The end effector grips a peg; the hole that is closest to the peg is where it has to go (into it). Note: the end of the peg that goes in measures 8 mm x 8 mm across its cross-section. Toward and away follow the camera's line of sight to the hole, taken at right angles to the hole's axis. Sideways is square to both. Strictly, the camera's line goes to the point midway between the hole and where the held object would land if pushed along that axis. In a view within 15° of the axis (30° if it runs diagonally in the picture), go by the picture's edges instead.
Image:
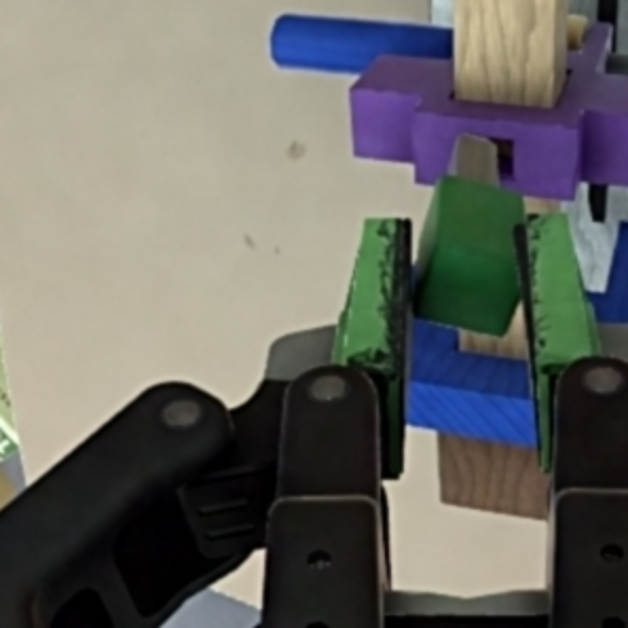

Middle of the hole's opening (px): [493, 157]
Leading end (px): [471, 146]
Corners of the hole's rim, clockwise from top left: [471, 135], [514, 140], [514, 178], [472, 174]
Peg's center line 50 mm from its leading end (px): [471, 288]

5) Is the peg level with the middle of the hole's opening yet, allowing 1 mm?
No
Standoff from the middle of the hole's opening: 0.0094 m
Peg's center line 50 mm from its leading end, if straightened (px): [395, 284]
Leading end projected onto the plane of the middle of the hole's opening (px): [482, 126]

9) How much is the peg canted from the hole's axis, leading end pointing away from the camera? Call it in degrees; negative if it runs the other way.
+6

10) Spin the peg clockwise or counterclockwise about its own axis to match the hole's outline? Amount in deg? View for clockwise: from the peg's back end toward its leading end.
Counterclockwise, 17 degrees

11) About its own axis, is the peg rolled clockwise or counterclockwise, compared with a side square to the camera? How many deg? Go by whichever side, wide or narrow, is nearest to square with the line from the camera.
Clockwise, 16 degrees

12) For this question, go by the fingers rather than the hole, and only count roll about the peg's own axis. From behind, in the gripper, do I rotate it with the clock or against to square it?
against

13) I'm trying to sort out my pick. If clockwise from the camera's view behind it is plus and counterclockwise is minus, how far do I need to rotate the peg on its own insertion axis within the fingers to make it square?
-16°

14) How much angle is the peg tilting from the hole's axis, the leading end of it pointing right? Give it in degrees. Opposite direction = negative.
-13

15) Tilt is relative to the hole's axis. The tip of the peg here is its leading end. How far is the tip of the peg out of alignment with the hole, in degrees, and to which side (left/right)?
13 degrees, left

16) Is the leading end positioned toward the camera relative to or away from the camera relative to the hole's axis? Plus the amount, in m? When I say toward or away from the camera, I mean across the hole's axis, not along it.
Toward, 0.0056 m
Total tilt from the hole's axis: 14 degrees
